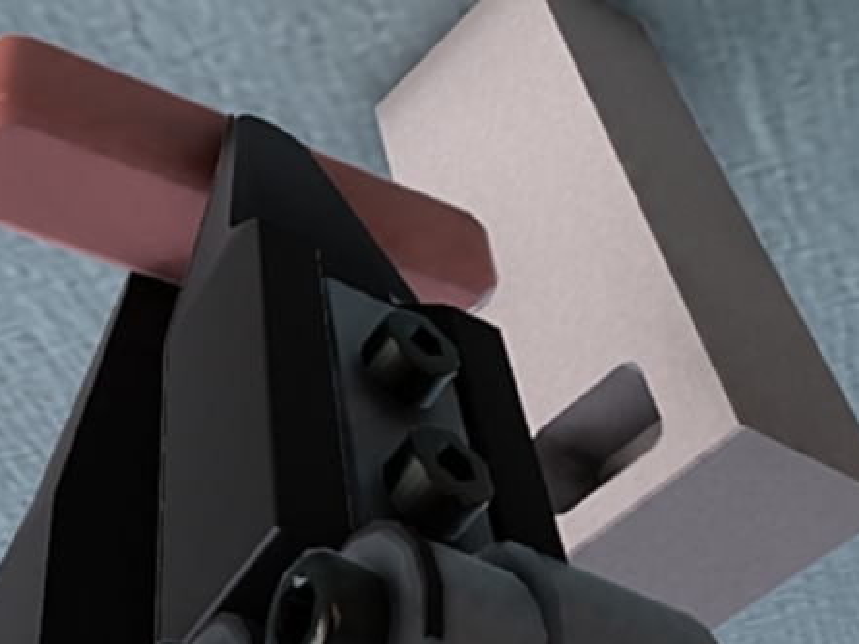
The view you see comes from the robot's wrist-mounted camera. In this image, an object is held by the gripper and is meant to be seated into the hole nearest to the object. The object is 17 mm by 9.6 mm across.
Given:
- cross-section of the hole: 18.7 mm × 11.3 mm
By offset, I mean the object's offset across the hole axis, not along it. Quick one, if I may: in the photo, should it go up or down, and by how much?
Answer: Down, 7 mm

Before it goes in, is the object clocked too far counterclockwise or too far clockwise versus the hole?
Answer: clockwise

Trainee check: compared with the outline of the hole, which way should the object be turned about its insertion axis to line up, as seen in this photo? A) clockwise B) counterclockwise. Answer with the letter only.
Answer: B

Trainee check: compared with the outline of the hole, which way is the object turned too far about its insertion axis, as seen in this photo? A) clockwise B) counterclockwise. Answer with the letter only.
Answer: A

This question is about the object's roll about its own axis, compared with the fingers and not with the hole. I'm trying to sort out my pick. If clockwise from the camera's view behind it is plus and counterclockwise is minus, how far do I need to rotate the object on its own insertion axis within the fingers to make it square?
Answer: -14°

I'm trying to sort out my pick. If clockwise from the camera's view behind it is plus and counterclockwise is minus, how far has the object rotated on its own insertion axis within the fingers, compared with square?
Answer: 14°

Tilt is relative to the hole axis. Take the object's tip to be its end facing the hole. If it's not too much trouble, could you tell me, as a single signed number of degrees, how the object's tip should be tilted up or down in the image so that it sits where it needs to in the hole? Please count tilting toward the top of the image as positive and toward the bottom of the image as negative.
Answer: -5°

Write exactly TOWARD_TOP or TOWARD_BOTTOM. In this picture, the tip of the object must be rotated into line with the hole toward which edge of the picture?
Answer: TOWARD_BOTTOM

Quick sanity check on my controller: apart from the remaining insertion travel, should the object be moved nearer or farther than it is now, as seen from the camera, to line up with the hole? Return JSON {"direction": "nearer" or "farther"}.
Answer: {"direction": "farther"}

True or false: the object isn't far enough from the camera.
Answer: True

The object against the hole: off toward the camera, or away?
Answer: toward the camera
